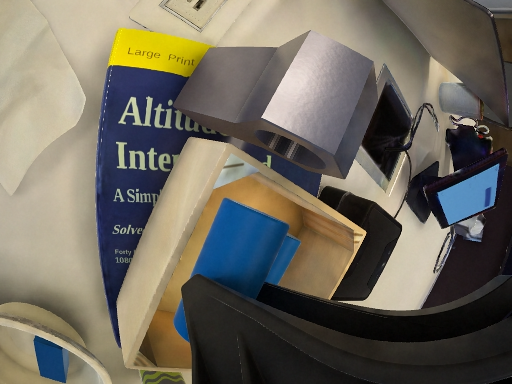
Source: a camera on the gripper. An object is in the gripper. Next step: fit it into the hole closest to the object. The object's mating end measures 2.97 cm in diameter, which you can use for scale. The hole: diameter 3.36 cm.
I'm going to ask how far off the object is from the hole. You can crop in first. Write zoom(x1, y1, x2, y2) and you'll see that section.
zoom(190, 70, 420, 300)
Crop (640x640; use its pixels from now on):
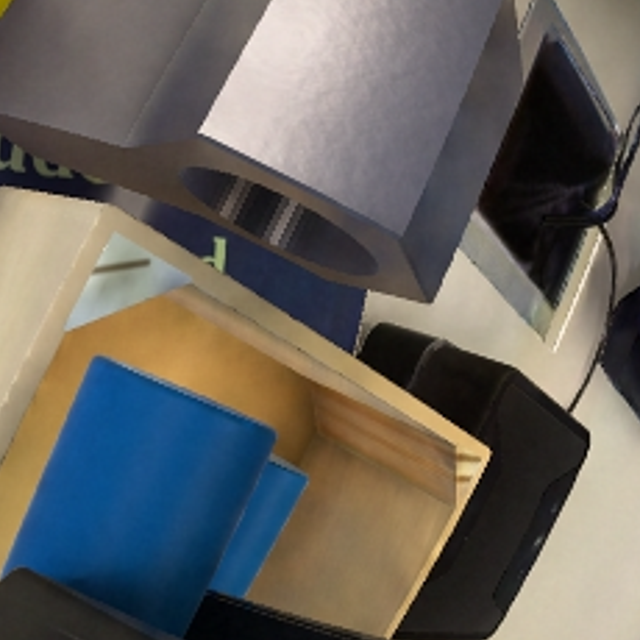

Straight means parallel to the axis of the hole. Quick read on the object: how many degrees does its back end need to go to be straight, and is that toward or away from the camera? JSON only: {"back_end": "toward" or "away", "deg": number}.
{"back_end": "away", "deg": 2}

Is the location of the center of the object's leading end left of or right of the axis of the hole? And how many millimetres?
Left, 0.6 mm

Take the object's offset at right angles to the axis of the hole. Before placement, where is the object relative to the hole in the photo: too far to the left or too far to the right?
It's too far to the left.

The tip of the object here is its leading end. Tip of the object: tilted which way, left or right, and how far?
4° to the left

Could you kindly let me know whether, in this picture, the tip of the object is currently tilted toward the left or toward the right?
The tip is tilted toward the left.

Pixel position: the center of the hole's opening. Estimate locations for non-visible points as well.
[277, 224]

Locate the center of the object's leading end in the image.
[187, 391]

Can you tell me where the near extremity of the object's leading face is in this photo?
[185, 394]

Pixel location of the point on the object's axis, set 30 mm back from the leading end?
[108, 574]

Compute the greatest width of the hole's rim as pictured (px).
222 px

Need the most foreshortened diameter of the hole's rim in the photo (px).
49 px

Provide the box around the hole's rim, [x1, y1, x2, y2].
[179, 167, 378, 276]

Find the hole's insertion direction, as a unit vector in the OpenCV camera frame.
[0.46, -0.89, 0.00]

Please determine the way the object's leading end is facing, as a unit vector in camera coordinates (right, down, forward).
[0.39, -0.92, 0.04]

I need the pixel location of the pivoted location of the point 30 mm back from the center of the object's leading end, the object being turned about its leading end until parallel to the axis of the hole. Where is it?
[96, 566]

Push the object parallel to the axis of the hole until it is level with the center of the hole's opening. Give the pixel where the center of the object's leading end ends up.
[275, 219]

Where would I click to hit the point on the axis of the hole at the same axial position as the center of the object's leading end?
[191, 392]
